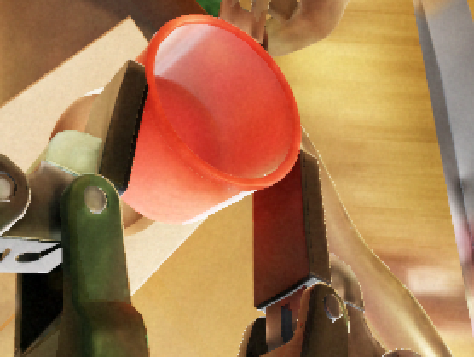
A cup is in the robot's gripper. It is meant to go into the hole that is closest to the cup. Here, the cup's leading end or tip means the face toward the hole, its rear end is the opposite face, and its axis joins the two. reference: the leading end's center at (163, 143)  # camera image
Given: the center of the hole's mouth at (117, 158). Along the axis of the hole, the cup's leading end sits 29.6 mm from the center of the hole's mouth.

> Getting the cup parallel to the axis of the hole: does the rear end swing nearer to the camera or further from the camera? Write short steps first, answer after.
Leading end at (163, 143)
30 mm back along its center line: (217, 101)
If it were straight, that would be at (207, 135)
The difference has a component of 19.3 px further from the camera
At about 3.19 px/mm, that's 19.3 / 3.19 = 6.1 mm
Its rear end leans asin(6.1 / 30) = 12° that way, so its leading end points nearer to the camera
Answer: Nearer

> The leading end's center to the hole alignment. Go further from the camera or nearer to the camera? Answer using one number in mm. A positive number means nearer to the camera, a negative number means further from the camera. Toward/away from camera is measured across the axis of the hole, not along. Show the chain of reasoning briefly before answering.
Leading end at (163, 143), hole at (117, 158)
Gap along the axis ≈ 29.6 mm
Pushed straight in, it lands at (130, 149)
Its miss has a component of 14.7 px further from the camera
Scale that way ≈ 2.66 px/mm
Offset = 14.7 / 2.66 = 5.5 mm
Answer: +5.5

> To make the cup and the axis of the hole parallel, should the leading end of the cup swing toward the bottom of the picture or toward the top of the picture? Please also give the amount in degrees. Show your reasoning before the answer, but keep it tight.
Leading end at (163, 143)
30 mm back along its center line: (217, 101)
If it were straight, that would be at (207, 135)
The difference has a component of 32.1 px toward the top of the picture
At about 3.75 px/mm, that's 32.1 / 3.75 = 8.6 mm
Its rear end leans asin(8.6 / 30) = 17° that way, so its leading end points toward the bottom of the picture
Answer: 17 degrees up

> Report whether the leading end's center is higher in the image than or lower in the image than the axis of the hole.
Higher

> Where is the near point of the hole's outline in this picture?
(45, 171)

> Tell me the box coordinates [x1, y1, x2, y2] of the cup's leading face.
[92, 73, 227, 225]

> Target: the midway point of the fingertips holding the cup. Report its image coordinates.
(202, 120)

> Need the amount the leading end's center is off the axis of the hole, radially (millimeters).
6.0
